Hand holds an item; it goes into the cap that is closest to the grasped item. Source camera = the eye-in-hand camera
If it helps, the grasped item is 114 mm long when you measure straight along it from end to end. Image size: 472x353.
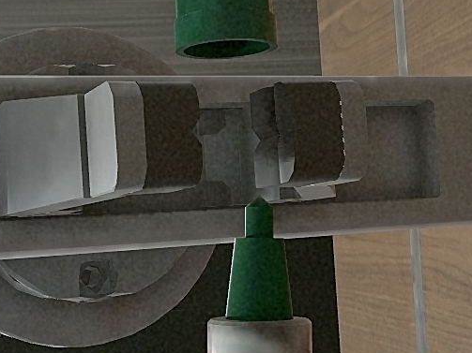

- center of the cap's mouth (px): [226, 49]
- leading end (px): [259, 195]
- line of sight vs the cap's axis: 79 deg
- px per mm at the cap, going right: 5.8
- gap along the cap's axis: 25.9 mm
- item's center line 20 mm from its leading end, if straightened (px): [267, 318]
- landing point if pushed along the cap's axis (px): [249, 38]
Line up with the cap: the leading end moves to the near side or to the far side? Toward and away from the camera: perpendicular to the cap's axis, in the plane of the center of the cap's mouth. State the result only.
far side
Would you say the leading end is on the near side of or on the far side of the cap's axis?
near side
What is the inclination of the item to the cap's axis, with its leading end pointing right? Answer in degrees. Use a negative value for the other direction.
4
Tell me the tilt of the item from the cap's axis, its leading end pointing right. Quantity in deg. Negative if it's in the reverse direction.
4
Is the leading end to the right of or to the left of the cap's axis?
right
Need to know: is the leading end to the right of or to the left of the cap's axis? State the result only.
right
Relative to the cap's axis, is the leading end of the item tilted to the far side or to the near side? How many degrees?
0 deg
